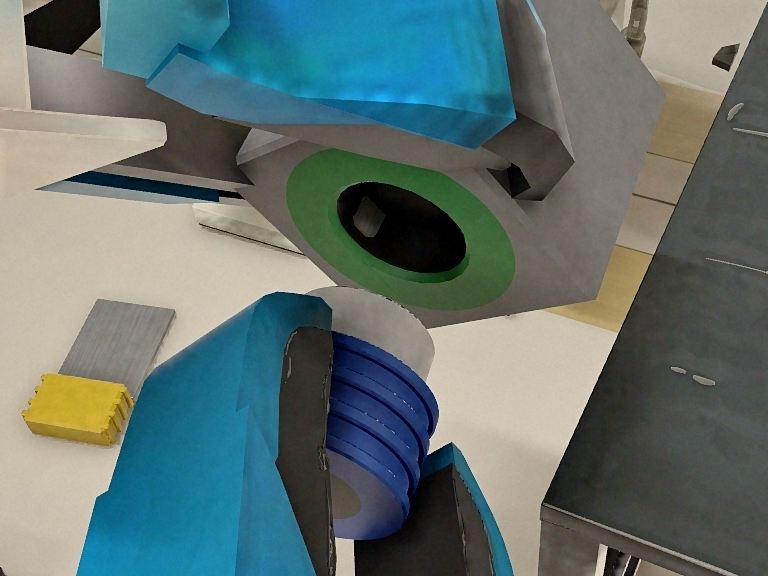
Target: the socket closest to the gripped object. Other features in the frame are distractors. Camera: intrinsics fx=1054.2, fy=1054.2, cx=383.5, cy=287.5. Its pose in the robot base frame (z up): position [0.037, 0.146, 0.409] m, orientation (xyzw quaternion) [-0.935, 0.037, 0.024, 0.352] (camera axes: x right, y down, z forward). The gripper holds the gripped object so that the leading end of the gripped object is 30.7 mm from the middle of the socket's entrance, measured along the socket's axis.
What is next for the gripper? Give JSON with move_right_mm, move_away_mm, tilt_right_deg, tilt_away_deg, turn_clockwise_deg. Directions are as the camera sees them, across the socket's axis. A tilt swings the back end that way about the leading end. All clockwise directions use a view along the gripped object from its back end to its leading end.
{"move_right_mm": -2.6, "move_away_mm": 6.7, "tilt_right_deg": -3, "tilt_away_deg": 4, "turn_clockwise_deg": 0}

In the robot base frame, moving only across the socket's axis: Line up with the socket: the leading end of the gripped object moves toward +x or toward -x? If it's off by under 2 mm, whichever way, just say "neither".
-x

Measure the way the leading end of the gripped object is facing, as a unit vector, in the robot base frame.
[0.35, 0.93, 0.05]

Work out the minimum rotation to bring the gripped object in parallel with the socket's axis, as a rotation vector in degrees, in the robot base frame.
[3, -1, -4]

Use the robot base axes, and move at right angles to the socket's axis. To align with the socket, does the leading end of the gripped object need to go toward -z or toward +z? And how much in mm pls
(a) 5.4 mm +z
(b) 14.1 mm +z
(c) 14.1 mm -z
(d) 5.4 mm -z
d

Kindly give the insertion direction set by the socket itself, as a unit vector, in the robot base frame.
[0.42, 0.90, 0.11]

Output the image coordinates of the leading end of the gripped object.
(364, 330)

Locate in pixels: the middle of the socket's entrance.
(397, 233)

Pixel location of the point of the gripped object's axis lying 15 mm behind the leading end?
(342, 387)

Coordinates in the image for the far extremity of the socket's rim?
(381, 268)

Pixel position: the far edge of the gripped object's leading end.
(349, 364)

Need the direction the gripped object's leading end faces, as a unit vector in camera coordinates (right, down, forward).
[0.30, -0.77, 0.57]

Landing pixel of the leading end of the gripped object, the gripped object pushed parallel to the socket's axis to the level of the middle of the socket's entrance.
(414, 223)
